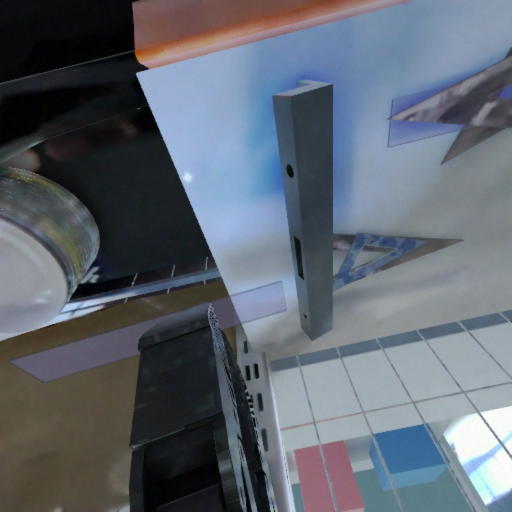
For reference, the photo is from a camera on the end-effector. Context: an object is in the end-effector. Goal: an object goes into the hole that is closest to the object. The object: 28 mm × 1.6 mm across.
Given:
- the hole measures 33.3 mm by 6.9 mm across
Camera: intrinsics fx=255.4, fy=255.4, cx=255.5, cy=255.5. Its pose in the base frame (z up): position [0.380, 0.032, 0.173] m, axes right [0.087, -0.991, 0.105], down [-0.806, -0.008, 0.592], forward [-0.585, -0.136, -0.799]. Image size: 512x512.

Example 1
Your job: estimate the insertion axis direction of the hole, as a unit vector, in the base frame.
[0.26, -0.90, -0.34]
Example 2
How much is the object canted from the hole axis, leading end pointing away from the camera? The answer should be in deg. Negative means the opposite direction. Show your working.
If it were straight, the object would be seen about 74° from end-on
It's seen about 84° from end-on
Its back end leans 84 - 74 = 10° away from the camera, so its leading end points towards the camera
Answer: -10
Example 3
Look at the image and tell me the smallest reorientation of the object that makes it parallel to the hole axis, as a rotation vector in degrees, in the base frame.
[14, 4, 0]
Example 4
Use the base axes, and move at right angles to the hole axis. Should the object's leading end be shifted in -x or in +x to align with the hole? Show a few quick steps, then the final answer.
Move down in the image ≈ -16.8 mm, along [-0.60, -0.43, 0.68]
Move away from the camera ≈ -2.2 mm, along [-0.76, 0.03, -0.65]
x: -16.8 × -0.6 + -2.2 × -0.76 = 11.8 mm
Answer: +x
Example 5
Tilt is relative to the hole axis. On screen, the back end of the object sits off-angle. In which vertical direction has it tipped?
Up
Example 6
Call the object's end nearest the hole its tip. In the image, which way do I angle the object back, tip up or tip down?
Tip up
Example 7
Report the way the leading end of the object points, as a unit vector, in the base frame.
[0.28, -0.96, -0.10]
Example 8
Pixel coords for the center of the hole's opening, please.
x=299, y=259
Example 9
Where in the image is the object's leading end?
x=284, y=296
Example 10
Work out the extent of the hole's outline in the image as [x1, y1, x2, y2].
[293, 235, 304, 280]
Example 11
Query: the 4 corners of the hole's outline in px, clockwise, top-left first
x=293, y=235, x=300, y=240, x=304, y=280, x=298, y=274
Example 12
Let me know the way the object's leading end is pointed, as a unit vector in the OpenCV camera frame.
[0.96, -0.27, 0.05]
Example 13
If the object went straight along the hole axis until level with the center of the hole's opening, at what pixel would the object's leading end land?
x=310, y=283
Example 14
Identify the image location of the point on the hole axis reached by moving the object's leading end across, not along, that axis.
x=272, y=271
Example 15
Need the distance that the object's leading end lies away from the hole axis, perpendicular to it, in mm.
17.0 mm
